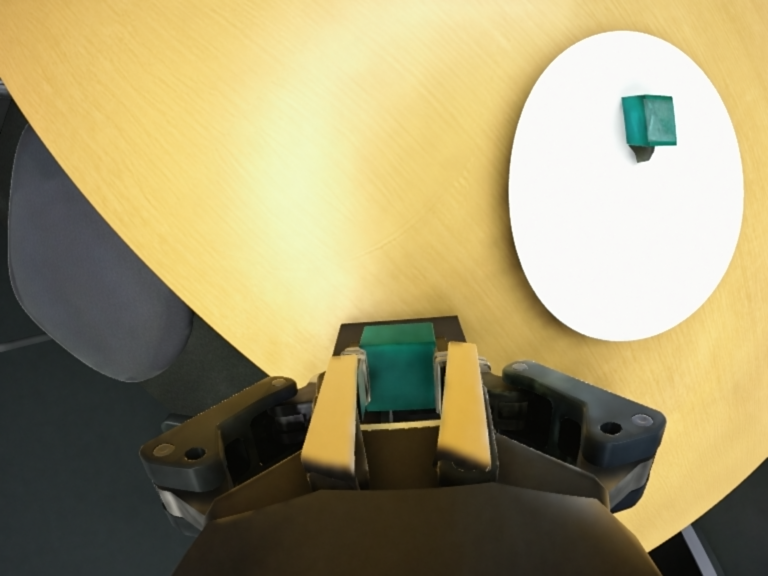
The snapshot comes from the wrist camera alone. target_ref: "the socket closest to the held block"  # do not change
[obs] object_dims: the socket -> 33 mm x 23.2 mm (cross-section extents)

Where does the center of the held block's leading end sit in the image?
(402, 397)

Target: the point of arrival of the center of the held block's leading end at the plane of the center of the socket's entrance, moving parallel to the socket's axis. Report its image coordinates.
(402, 403)

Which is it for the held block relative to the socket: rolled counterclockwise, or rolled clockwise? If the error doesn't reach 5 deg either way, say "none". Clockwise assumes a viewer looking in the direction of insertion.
none

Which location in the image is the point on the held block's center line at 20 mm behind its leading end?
(399, 361)

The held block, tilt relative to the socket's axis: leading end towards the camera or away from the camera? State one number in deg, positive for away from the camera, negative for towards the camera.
-7

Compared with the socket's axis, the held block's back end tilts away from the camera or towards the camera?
Away

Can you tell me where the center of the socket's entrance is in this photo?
(423, 403)

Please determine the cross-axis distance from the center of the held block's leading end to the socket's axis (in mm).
10
